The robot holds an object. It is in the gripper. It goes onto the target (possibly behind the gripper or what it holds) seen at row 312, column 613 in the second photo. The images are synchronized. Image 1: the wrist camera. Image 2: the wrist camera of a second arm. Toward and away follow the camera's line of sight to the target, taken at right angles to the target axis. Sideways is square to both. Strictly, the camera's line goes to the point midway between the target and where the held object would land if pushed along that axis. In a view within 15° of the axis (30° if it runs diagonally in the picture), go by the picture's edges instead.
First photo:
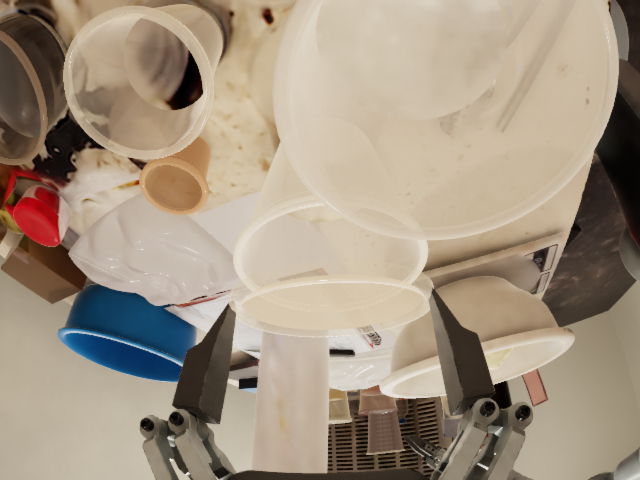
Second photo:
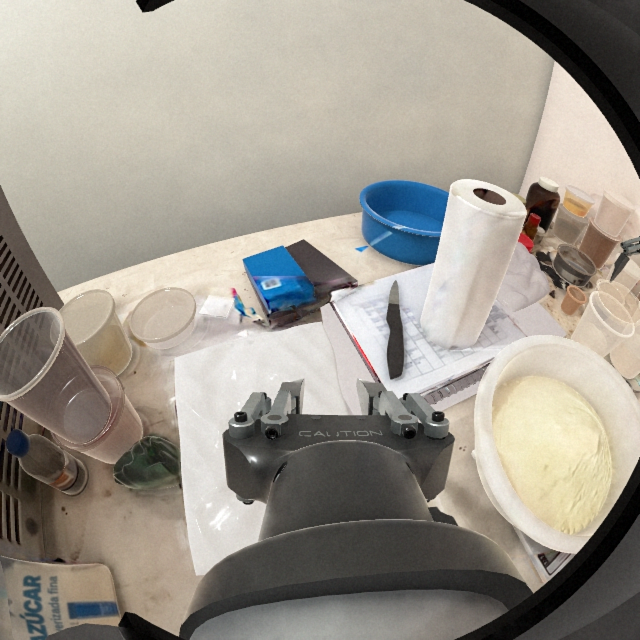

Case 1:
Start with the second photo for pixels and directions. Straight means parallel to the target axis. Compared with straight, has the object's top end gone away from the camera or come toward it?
Toward
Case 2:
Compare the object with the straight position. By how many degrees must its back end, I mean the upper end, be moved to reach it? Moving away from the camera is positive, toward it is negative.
+8°
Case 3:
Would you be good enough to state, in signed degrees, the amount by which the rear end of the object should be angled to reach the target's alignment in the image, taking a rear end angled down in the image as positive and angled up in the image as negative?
+4°
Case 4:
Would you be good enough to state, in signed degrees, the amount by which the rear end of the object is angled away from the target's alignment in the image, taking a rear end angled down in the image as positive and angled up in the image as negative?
-4°
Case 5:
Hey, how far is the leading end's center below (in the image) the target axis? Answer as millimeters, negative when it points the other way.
-0.8
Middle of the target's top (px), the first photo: (331, 270)
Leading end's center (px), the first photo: (332, 303)
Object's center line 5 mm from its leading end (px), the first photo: (332, 312)
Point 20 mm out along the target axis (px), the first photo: (333, 302)
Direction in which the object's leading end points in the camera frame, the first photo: [-0.03, -0.87, 0.49]
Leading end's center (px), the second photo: (618, 304)
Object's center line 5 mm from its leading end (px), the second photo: (620, 302)
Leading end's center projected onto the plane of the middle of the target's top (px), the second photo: (613, 312)
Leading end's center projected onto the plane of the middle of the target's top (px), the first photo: (330, 271)
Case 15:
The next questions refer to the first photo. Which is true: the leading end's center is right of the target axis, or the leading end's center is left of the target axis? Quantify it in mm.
Left, 0.4 mm
